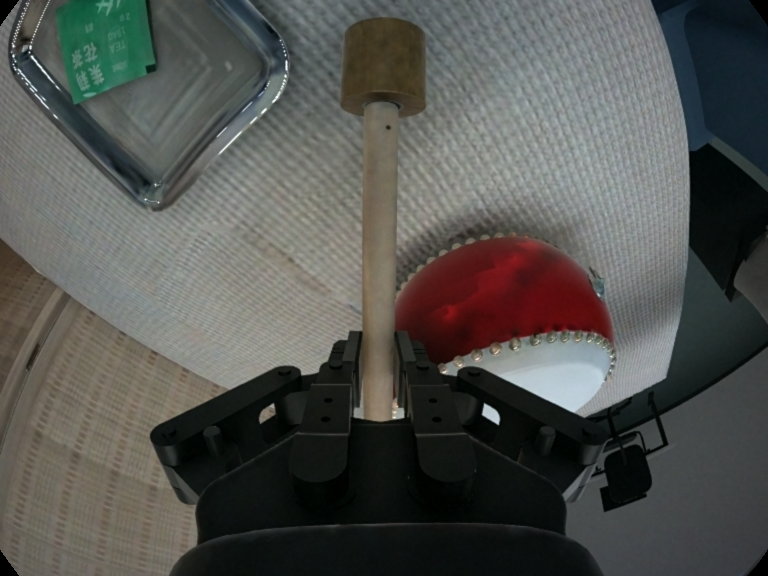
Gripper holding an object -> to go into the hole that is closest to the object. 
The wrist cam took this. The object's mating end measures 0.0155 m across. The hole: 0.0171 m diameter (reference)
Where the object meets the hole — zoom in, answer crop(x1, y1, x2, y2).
crop(280, 70, 460, 250)
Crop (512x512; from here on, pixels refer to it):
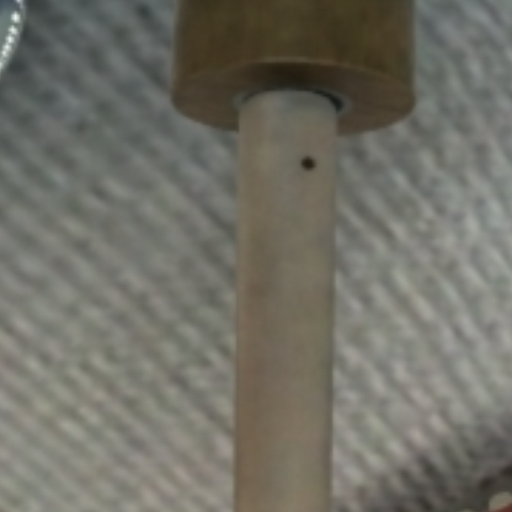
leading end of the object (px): (288, 100)
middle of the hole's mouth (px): (292, 104)
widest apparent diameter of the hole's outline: 101 px
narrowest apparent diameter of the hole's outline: 31 px
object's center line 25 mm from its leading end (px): (286, 246)
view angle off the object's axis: 71 deg
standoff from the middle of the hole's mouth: 2.2 mm
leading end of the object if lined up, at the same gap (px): (292, 115)
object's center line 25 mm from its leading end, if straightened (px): (284, 246)
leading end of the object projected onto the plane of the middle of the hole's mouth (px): (288, 88)

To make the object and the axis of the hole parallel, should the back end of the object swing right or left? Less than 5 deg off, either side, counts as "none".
none

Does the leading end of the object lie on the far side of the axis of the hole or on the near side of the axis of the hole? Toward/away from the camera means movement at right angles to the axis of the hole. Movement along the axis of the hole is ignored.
near side

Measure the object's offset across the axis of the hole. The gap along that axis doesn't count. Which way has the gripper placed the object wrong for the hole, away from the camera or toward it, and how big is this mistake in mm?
Toward the camera, 8.2 mm.
